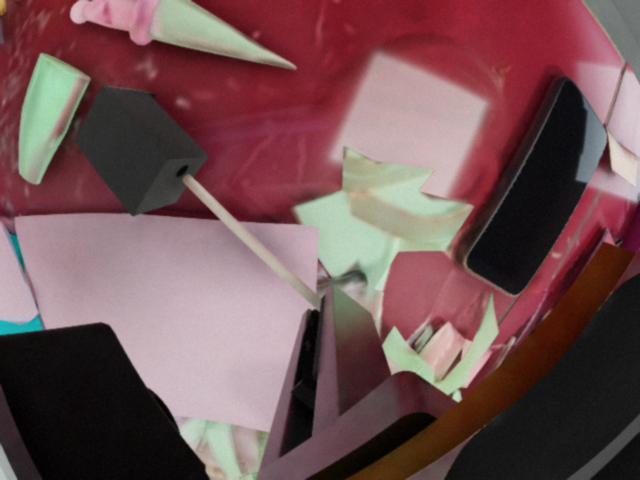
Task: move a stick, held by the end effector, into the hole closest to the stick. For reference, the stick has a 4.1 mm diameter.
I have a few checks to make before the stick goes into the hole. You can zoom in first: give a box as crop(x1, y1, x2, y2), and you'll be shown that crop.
crop(150, 140, 250, 240)
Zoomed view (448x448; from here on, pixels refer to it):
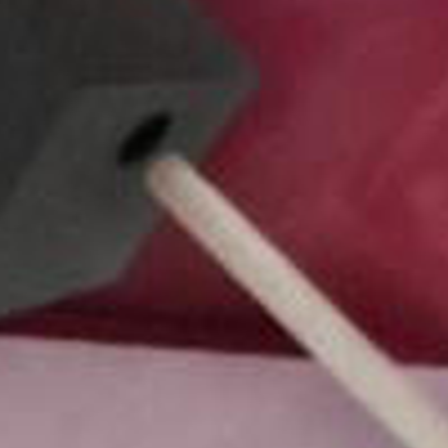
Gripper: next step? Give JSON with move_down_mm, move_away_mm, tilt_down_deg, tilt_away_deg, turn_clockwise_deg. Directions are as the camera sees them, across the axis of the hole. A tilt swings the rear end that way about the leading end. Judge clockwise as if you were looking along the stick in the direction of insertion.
{"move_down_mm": -0.7, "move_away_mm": -0.3, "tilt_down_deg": 1, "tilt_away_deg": 9, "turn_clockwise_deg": 0}
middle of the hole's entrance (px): x=144, y=139
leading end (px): x=161, y=168
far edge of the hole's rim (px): x=153, y=149
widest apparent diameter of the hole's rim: 71 px
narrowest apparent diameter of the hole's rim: 27 px
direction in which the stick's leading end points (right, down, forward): [-0.74, -0.66, 0.08]
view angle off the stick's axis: 59°
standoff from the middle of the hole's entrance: 3.2 mm
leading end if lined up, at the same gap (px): x=165, y=162
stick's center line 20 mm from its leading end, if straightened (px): x=302, y=317
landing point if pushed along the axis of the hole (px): x=139, y=145
